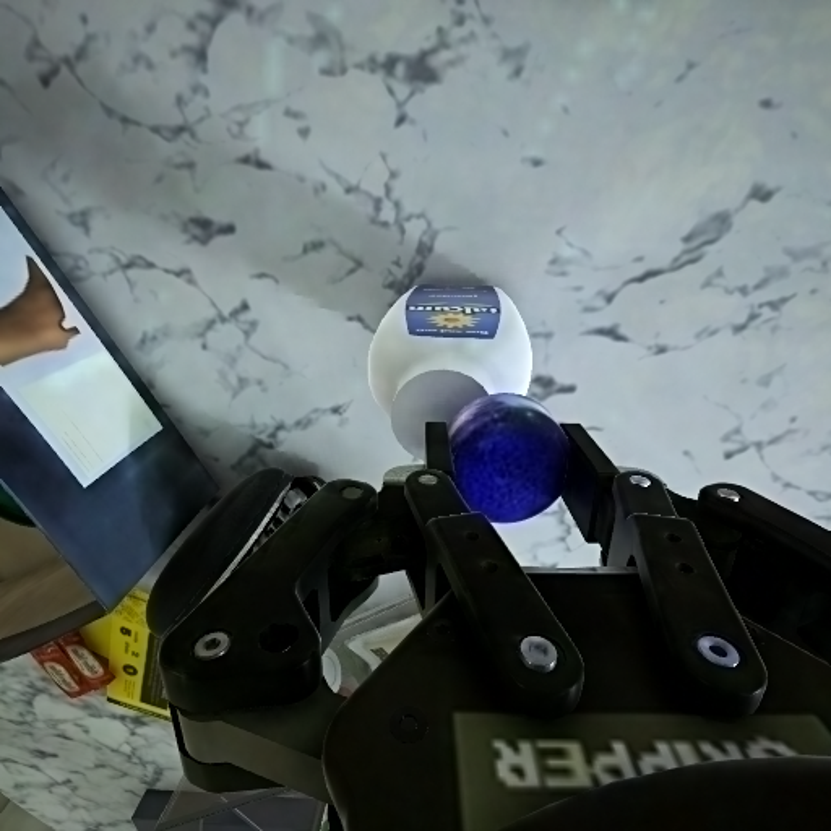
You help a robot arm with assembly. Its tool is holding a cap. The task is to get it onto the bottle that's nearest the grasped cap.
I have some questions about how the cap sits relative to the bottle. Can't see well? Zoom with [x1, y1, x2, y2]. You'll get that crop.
[350, 250, 700, 600]
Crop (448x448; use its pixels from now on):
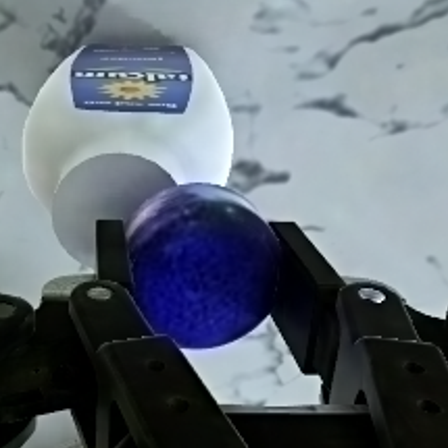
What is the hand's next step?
Swing the cap's back end 7 degrees to the left and 3 degrees further from the camera, pivoting on its leading end. Shift the cap 19.7 mm to the left and 7.0 mm nearer to the camera. Then slide it straight on.
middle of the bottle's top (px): [117, 216]
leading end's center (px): [192, 254]
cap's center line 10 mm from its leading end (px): [199, 271]
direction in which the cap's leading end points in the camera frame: [-0.02, -0.36, 0.93]
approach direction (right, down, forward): [0.11, -0.41, 0.90]
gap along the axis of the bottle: 7.9 mm
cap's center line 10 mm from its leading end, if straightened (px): [194, 273]
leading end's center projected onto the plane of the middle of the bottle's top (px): [191, 240]
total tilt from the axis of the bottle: 8 degrees
